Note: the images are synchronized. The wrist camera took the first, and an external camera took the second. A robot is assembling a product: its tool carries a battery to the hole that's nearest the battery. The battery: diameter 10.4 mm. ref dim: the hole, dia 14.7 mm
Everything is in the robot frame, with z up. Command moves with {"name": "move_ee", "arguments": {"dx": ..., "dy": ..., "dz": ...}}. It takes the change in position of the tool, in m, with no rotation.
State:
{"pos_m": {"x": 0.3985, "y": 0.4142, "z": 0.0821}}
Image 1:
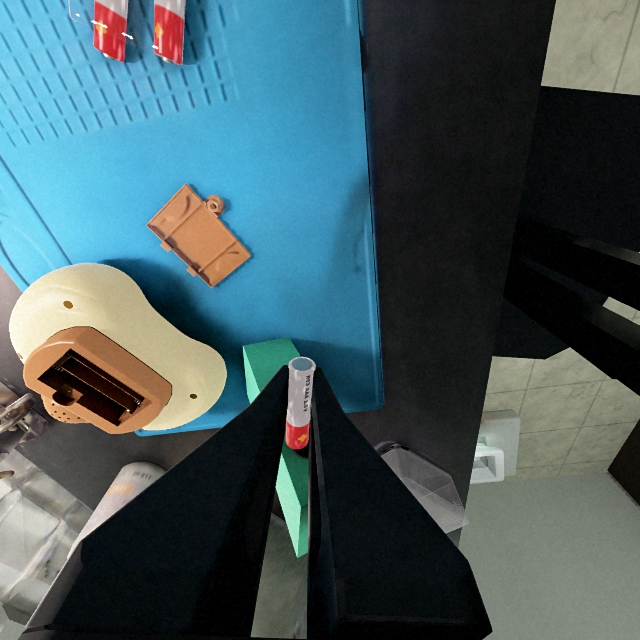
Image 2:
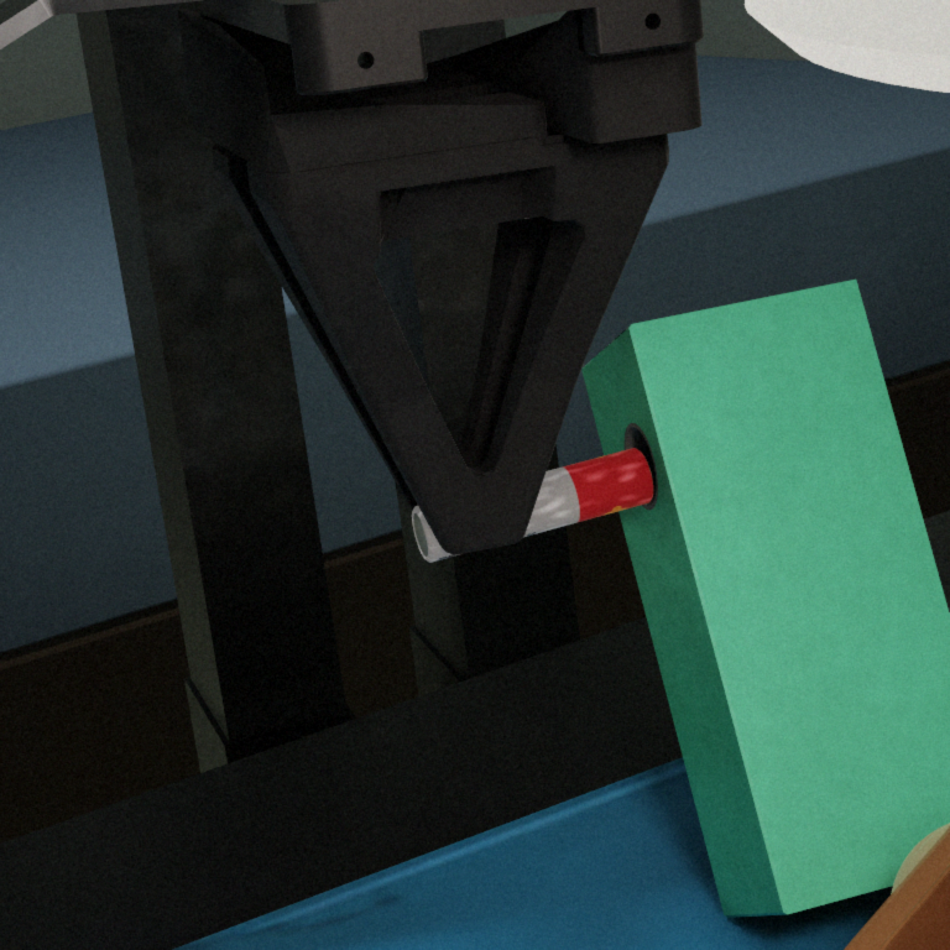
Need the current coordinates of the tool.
{"x": 0.3985, "y": 0.4142, "z": 0.0821}
